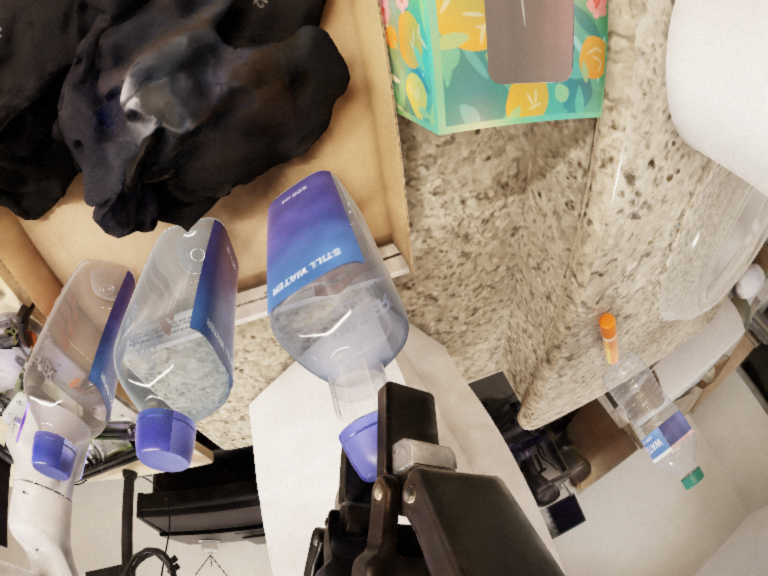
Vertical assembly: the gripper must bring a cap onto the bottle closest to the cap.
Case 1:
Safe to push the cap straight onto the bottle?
No. Swing the cap's tail end 8.0° to the left and 8.5° nearer to the camera, pivoting on its leading end. Move the cap 1.9 mm to the left and 2.0 mm nearer to the camera. Then slide it straight on.
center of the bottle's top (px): (365, 410)
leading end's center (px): (373, 422)
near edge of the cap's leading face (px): (371, 410)
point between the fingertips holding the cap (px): (385, 412)
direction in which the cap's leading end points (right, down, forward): [-0.40, -0.70, 0.58]
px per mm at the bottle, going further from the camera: 1.1
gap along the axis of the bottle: 5.8 mm
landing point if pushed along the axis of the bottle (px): (370, 411)
